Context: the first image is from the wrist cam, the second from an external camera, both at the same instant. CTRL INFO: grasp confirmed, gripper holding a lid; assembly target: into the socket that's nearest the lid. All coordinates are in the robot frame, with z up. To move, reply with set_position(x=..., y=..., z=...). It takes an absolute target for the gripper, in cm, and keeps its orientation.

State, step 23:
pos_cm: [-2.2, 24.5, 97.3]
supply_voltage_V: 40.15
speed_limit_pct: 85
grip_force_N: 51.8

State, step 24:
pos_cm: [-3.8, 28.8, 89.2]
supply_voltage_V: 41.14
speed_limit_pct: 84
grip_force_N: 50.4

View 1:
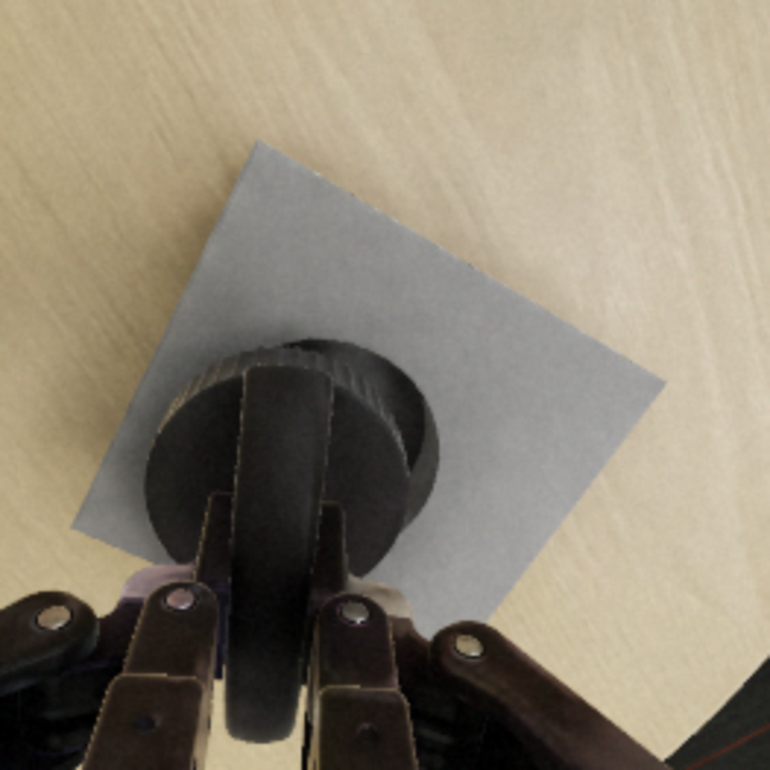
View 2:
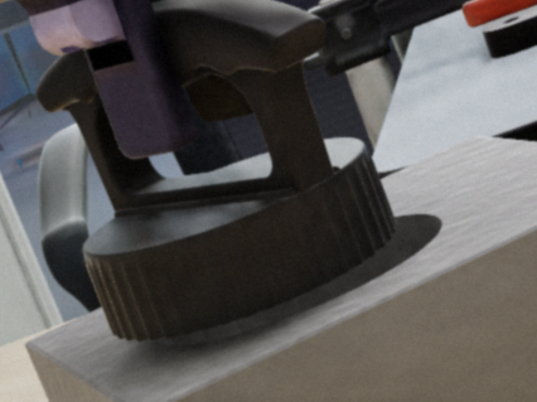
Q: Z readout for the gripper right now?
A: 89.2
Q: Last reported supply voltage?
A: 41.14 V
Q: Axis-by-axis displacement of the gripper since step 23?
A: [-1.6, 4.3, -8.1]
